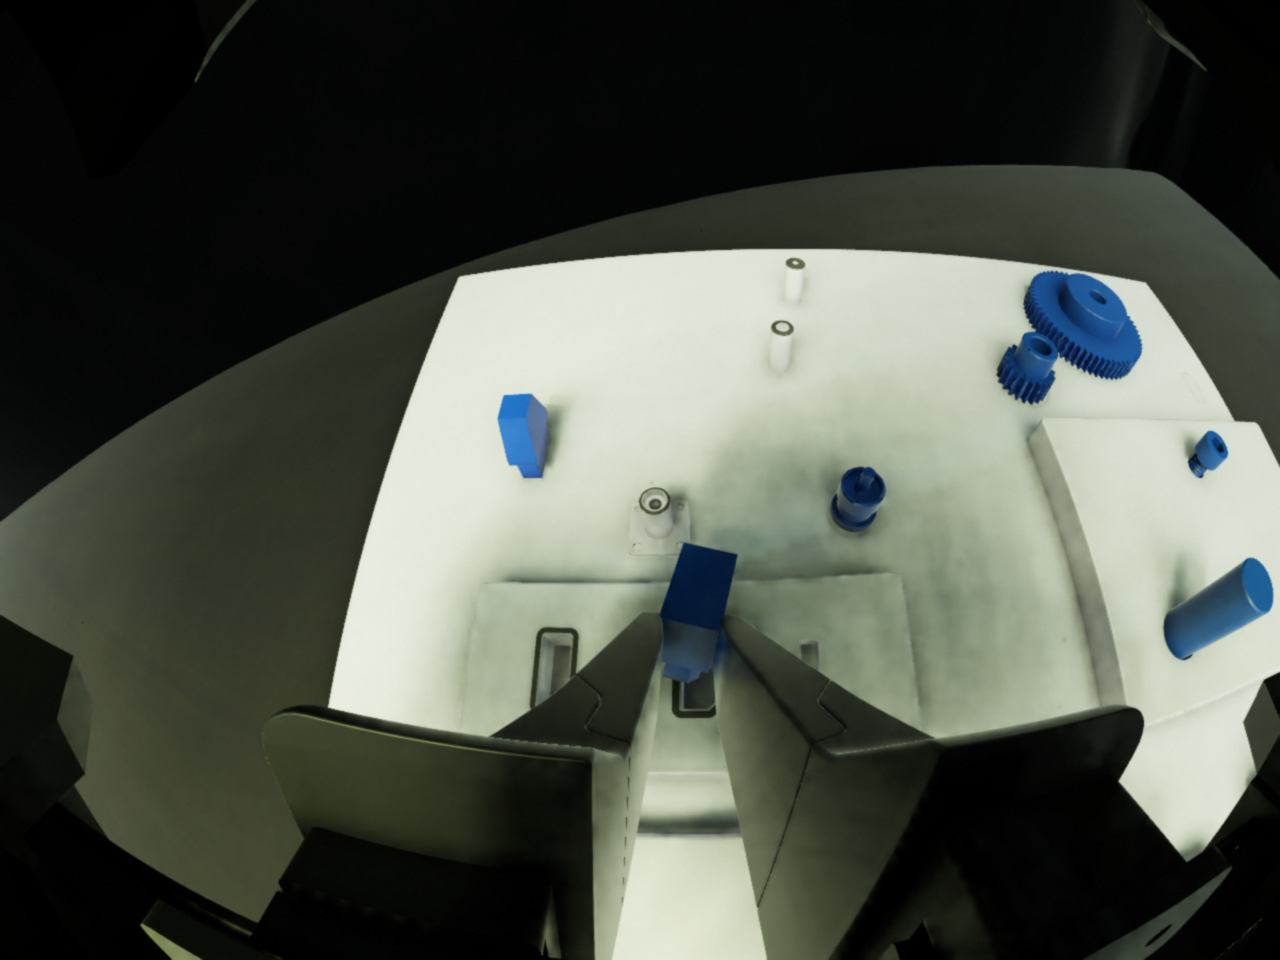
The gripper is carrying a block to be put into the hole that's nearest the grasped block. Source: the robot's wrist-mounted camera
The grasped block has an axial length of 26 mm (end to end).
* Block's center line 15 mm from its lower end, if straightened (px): (685, 635)
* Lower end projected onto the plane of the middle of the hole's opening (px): (688, 657)
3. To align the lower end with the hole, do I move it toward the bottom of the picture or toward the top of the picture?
Down
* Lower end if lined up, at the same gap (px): (702, 667)
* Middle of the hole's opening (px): (702, 671)
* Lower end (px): (687, 652)
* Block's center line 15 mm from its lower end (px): (694, 616)
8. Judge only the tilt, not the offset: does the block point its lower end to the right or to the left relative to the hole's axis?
Left
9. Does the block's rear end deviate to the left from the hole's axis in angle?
No
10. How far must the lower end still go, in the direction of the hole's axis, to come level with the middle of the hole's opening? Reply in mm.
Hard to tell when looking along the axis: about 2 to 17 mm. A look from the side would settle it.
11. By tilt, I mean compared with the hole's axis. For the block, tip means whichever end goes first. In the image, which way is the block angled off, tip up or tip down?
Tip down
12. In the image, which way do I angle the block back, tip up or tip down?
Tip up
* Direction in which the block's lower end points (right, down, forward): [-0.03, 0.77, 0.64]
